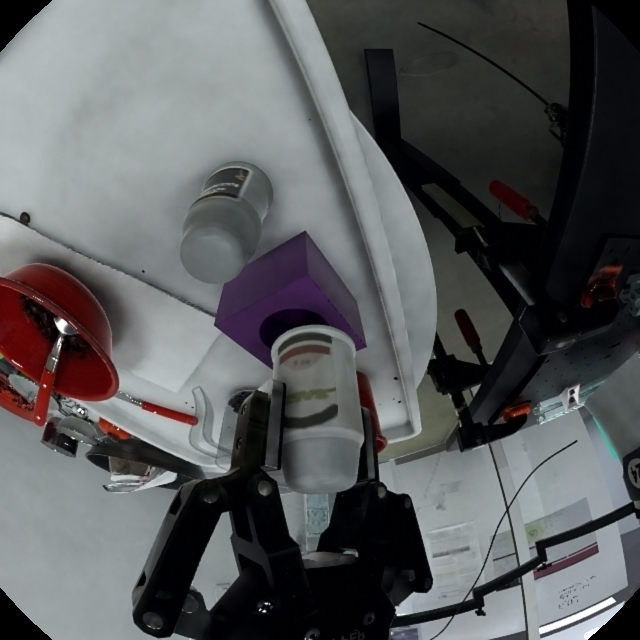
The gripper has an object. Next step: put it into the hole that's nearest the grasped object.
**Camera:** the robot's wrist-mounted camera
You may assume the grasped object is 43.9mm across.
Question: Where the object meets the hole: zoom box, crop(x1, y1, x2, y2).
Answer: crop(150, 180, 500, 530)
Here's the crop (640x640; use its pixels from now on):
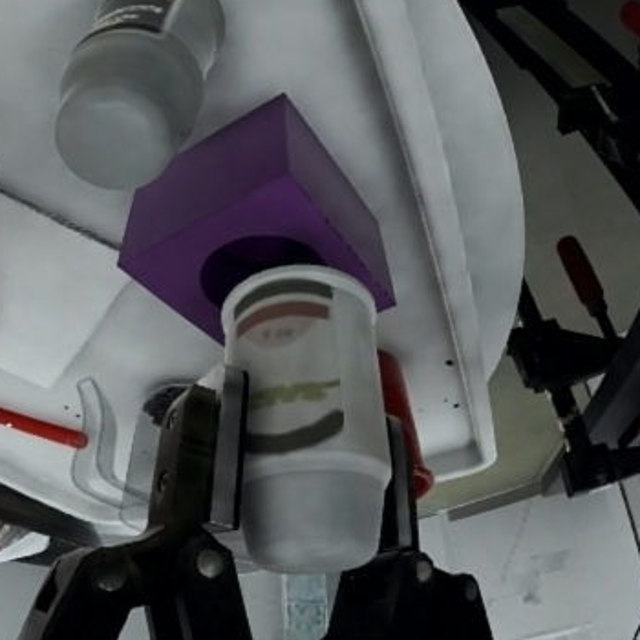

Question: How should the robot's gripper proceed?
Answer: Move the object 10.3 mm to the left and 17.6 mm further from the camera. Then push it straight in.

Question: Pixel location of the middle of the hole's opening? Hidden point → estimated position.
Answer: (264, 281)

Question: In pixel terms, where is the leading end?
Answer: (298, 314)

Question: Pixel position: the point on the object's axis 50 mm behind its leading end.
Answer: (308, 481)

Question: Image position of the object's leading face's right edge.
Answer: (374, 311)

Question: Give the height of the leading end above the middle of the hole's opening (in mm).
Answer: 27.9 mm

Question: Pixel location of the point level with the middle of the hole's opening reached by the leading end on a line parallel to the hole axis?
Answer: (294, 244)
